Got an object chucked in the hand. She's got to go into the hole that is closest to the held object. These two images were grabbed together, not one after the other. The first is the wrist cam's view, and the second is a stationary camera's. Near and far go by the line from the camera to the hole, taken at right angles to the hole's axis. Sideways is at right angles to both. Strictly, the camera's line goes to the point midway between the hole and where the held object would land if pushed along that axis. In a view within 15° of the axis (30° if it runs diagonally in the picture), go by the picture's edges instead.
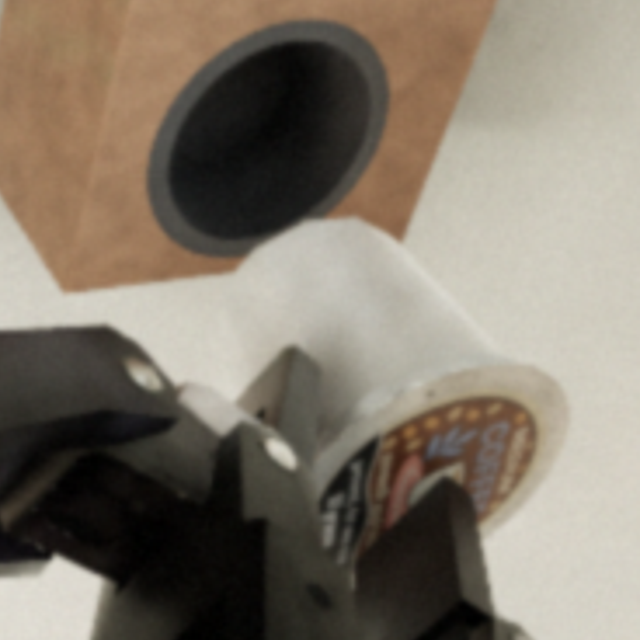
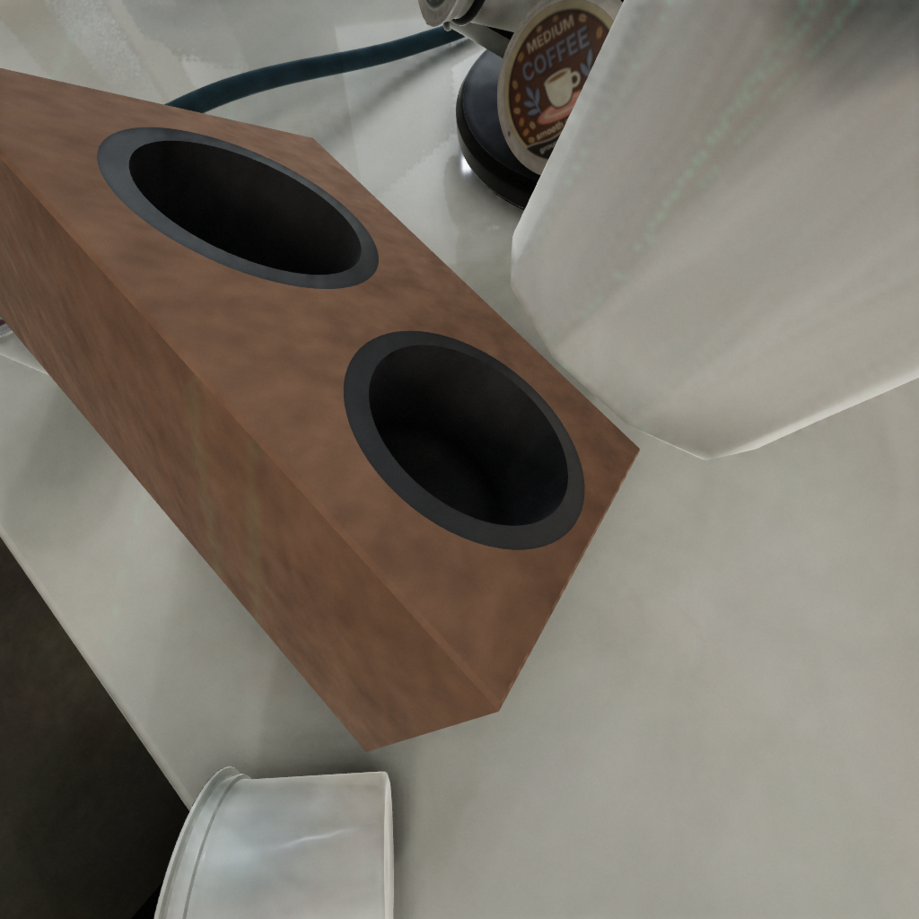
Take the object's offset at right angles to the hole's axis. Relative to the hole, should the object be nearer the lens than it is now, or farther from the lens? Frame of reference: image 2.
Farther

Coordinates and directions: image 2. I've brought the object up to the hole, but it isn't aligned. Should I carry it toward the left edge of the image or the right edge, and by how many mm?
The left edge, 8.8 mm

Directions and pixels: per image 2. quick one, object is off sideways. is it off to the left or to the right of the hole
to the right

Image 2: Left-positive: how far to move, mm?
8.8 mm

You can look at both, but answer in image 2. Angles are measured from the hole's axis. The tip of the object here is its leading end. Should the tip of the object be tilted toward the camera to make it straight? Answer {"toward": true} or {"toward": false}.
{"toward": true}
